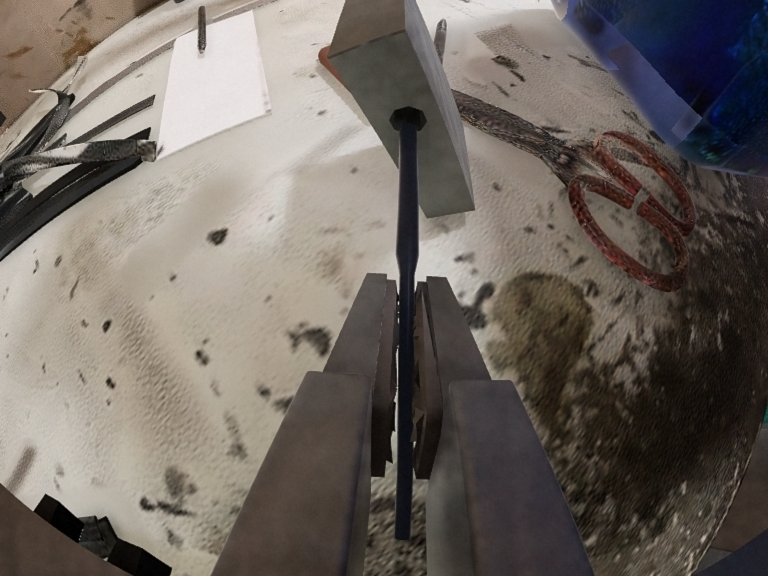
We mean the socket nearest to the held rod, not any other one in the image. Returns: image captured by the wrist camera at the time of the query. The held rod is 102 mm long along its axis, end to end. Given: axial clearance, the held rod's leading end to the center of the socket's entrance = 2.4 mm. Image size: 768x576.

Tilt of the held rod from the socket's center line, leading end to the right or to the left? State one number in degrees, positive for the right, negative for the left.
0
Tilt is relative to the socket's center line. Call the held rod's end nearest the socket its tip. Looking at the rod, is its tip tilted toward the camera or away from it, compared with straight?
away
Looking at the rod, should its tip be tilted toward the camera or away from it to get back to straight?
toward
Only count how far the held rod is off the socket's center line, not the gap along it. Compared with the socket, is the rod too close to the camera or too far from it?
Too far
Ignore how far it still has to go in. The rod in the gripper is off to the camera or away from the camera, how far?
Away from the camera, 1.7 mm.
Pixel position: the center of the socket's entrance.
(408, 120)
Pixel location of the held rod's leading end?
(408, 129)
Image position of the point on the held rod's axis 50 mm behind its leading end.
(408, 270)
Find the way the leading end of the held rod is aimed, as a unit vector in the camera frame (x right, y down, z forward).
[0.04, -0.88, 0.48]
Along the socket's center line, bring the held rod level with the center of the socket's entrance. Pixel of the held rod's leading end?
(408, 124)
